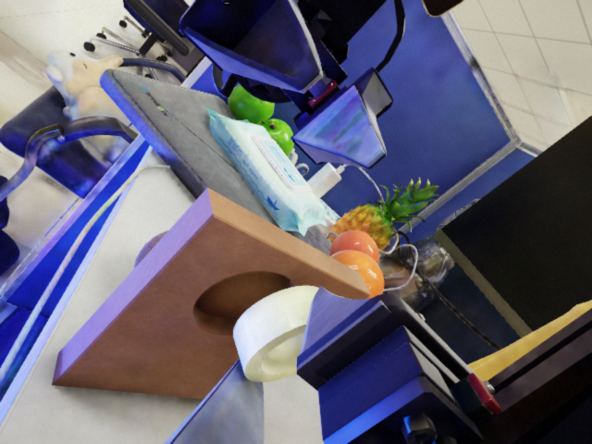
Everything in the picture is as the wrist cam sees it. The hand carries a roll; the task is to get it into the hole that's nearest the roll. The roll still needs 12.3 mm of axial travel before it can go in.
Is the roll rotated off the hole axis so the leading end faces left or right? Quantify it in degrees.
5.8° left

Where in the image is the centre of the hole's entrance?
(246, 305)

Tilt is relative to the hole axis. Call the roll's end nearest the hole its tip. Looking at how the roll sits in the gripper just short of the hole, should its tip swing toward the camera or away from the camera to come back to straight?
Its tip should swing 3.5° away from the camera.

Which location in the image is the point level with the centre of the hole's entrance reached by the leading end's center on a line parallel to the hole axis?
(275, 295)

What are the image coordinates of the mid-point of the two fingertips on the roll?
(283, 324)

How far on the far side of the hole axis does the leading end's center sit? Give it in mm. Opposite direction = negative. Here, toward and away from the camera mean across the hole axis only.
-1

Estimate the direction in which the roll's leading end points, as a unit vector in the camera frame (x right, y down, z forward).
[-0.39, -0.66, 0.64]
